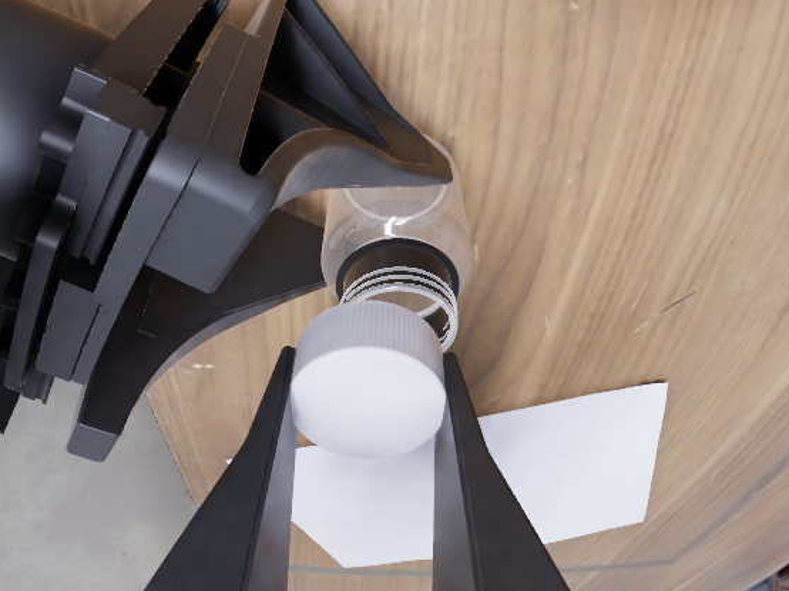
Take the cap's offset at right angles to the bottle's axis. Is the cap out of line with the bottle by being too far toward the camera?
Yes
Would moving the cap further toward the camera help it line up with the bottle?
No
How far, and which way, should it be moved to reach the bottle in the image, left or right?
8.3 mm right
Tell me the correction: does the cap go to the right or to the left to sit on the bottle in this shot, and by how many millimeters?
To the right, 8.3 millimeters
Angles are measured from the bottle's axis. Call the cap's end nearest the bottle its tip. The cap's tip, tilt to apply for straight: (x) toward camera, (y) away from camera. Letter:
x
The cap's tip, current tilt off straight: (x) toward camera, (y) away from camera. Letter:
y
